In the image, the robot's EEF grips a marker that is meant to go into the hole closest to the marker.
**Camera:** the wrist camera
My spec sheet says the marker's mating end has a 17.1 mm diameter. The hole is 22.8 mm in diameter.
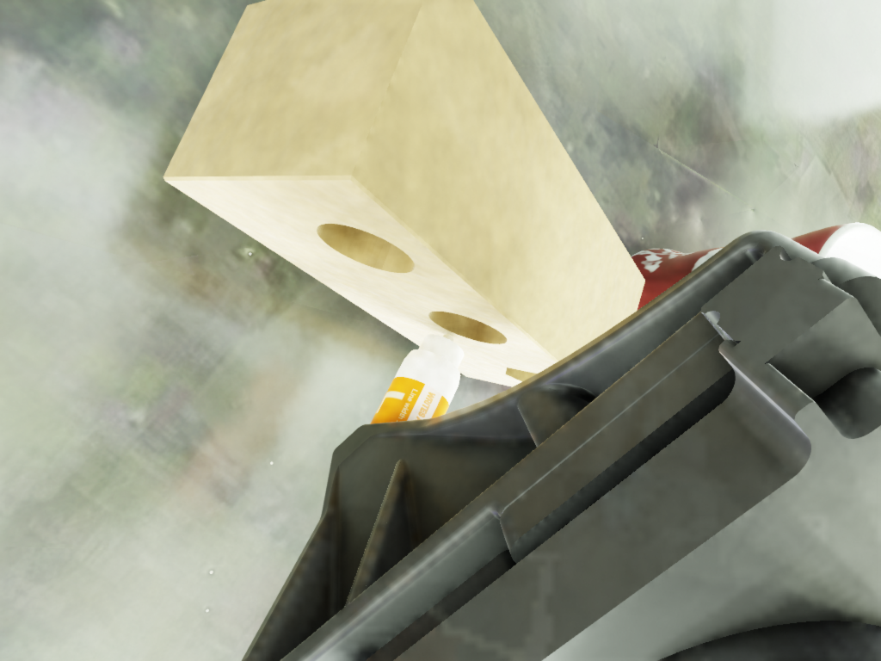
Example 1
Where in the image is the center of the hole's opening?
(467, 328)
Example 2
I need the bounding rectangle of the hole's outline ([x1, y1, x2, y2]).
[428, 311, 507, 344]
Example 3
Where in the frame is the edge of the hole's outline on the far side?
(463, 336)
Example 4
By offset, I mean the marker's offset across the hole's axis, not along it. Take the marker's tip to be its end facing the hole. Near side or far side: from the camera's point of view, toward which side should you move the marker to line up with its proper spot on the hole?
Near side
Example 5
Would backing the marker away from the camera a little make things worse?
Yes
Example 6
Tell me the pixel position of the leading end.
(449, 335)
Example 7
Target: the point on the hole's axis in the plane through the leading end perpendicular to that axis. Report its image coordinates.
(466, 332)
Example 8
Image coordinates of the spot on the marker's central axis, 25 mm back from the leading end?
(412, 409)
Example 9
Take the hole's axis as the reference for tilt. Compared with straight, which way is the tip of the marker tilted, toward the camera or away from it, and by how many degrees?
Away from the camera, 12°
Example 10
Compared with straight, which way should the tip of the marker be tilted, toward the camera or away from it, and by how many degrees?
Toward the camera, 12°
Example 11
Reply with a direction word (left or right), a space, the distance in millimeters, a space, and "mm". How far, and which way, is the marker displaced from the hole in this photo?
left 4.0 mm
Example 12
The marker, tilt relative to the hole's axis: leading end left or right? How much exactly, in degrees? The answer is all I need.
right, 6°
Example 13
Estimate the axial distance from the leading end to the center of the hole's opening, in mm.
1.3 mm
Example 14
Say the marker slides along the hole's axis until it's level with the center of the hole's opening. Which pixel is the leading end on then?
(451, 331)
